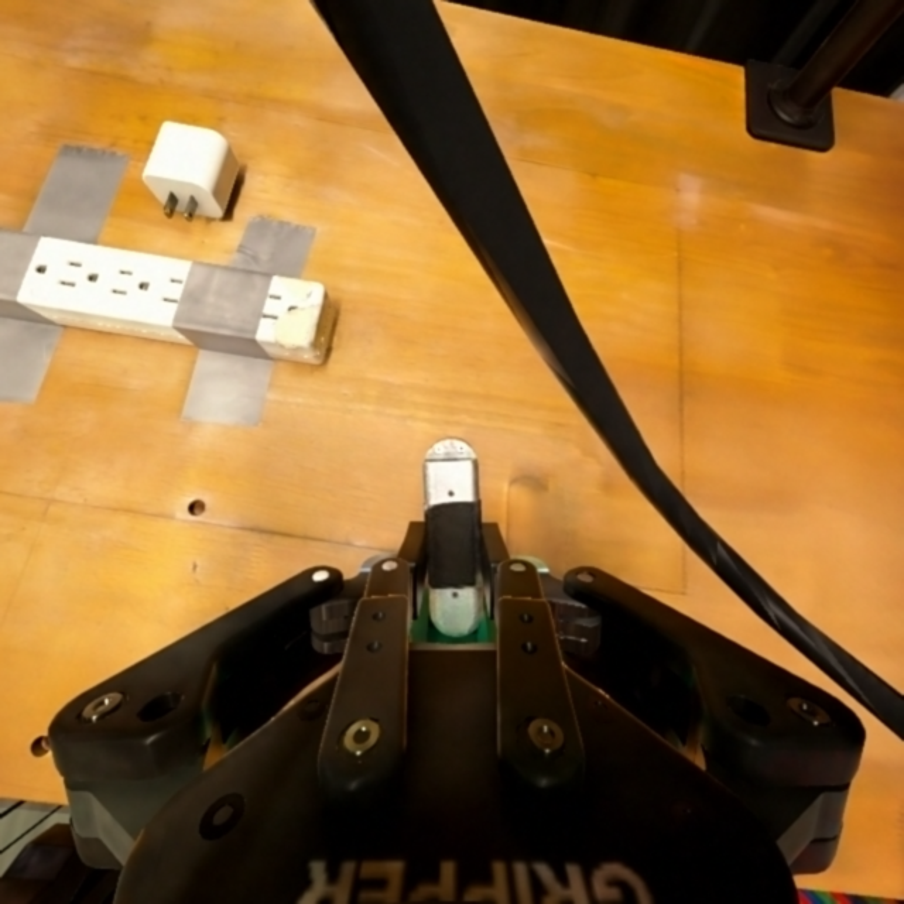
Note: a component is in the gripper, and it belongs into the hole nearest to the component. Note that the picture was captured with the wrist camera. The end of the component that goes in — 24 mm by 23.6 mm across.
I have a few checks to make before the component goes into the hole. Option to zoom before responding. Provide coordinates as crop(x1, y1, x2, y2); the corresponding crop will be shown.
crop(370, 450, 670, 750)
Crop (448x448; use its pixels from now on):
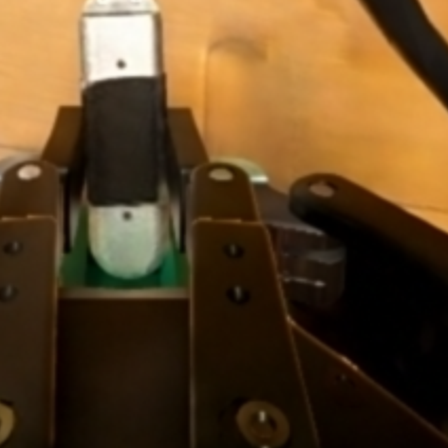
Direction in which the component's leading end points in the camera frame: [0.04, 0.99, 0.14]

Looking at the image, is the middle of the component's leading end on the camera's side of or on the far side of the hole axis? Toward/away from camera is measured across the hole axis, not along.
Camera's side
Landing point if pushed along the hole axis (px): [128, 266]
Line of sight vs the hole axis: 45°

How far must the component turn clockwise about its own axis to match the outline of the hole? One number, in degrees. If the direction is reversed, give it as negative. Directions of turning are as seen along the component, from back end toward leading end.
-1
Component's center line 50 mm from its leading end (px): [124, 105]

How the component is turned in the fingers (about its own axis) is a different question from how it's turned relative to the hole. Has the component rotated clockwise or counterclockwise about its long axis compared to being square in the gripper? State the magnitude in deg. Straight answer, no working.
0°
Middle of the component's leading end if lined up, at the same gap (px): [133, 251]

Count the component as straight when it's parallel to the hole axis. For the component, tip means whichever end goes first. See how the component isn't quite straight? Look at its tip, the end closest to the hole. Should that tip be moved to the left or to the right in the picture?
Left

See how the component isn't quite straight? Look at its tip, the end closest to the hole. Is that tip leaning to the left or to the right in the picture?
Right
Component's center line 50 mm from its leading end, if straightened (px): [161, 124]

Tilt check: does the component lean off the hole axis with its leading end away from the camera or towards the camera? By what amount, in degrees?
Towards, 10°

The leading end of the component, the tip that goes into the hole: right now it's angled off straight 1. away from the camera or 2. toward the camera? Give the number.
2
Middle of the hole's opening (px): [131, 260]
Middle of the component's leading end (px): [130, 258]
